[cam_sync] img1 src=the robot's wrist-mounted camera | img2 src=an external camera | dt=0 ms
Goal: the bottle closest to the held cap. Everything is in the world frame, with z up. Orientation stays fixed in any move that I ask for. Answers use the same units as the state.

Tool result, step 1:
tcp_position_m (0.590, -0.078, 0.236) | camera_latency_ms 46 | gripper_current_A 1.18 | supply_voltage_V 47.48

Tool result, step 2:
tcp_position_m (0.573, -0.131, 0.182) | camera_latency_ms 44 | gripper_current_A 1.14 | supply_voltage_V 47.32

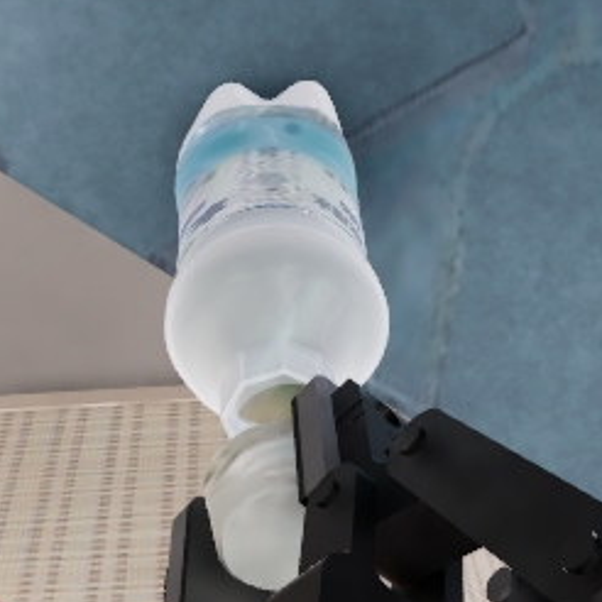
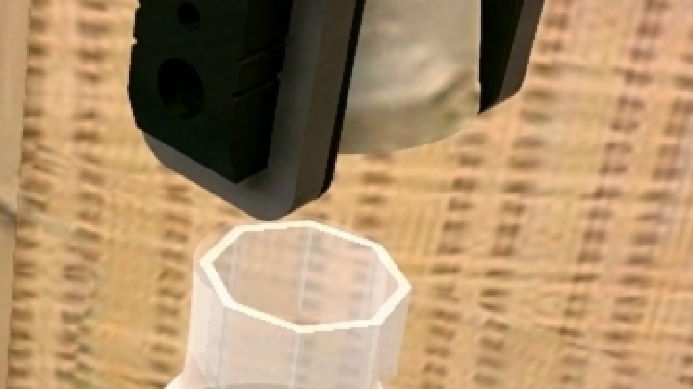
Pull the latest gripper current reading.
1.14 A
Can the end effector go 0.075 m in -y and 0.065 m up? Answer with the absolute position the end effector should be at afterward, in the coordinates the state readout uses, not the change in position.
(0.573, -0.206, 0.247)
